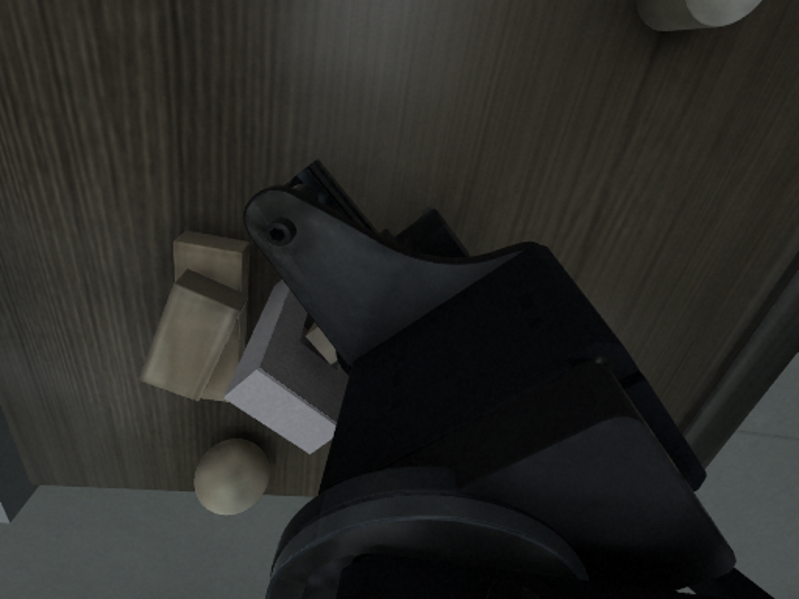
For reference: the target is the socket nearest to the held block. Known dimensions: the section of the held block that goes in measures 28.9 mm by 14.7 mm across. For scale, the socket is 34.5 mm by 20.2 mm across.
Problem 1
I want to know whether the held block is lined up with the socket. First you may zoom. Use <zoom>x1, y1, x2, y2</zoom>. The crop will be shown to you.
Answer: <zoom>170, 250, 400, 480</zoom>
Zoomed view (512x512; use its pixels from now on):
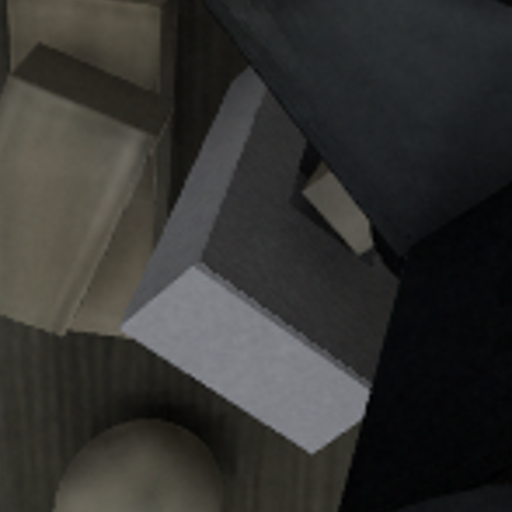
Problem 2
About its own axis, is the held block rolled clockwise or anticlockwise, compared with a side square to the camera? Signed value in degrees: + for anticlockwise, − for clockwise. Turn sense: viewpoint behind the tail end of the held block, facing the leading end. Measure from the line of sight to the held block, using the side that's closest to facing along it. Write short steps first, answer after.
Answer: Across its leading end, its midline runs from (324, 156) to (378, 216)
Square to the camera, that would run from (328, 153) to (375, 220)
So it's rolled about 12° anticlockwise
=> 12
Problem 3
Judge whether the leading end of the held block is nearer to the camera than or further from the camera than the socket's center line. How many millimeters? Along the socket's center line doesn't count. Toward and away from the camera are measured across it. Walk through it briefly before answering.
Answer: Leading end at (351, 186), socket at (342, 183)
Gap along the axis ≈ 8.9 mm
Pushed straight in, it lands at (317, 214)
Its miss has a component of 39.3 px nearer to the camera
Scale that way ≈ 2.67 px/mm
Offset = 39.3 / 2.67 = 14.7 mm
=> Nearer, 14.7 mm
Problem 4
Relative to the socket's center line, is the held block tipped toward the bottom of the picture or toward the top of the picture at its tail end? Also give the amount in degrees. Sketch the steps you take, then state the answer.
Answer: Leading end at (351, 186)
10 mm back along its center line: (394, 157)
If it were straight, that would be at (391, 154)
The difference has a component of 4.2 px toward the bottom of the picture
At about 5.72 px/mm, that's 4.2 / 5.72 = 0.7 mm
Its tail end leans asin(0.7 / 10) = 4° that way, so its leading end points toward the top of the picture
=> Down, 4°
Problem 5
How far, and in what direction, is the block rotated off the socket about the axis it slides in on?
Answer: 11 degrees clockwise
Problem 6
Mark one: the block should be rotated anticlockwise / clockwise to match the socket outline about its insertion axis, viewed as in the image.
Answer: anticlockwise
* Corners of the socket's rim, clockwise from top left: (316, 107), (386, 166), (372, 268), (288, 203)
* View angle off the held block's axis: 62°
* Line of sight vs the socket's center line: 62°
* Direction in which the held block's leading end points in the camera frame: [-0.79, 0.54, 0.31]
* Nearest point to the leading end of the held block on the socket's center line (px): (374, 157)
